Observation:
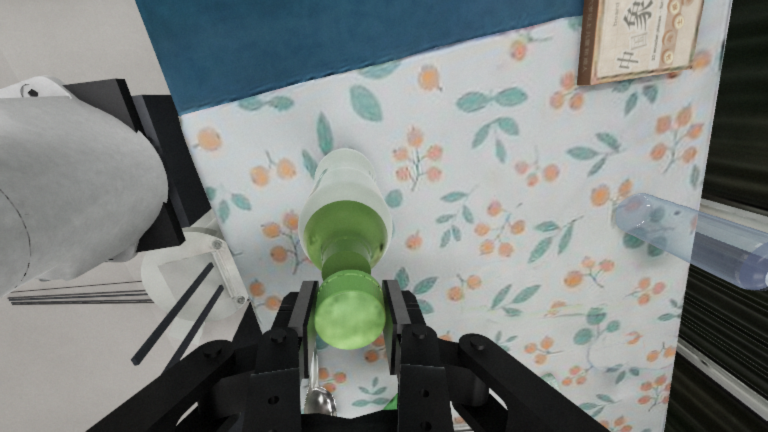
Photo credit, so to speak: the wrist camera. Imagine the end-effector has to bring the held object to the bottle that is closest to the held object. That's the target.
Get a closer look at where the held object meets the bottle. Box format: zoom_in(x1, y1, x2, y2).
zoom_in(310, 230, 450, 370)
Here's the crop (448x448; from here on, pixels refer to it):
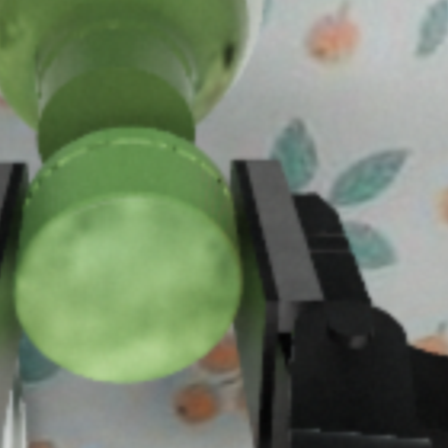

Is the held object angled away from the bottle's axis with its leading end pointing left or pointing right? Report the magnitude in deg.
Right, 0.8°
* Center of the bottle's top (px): [116, 137]
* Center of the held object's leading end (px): [128, 219]
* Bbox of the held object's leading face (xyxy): [21, 126, 233, 306]
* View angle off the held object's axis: 34.1°
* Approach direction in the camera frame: [-0.11, -0.34, 0.93]
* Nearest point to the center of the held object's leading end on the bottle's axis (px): [117, 206]
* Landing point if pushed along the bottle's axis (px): [126, 149]
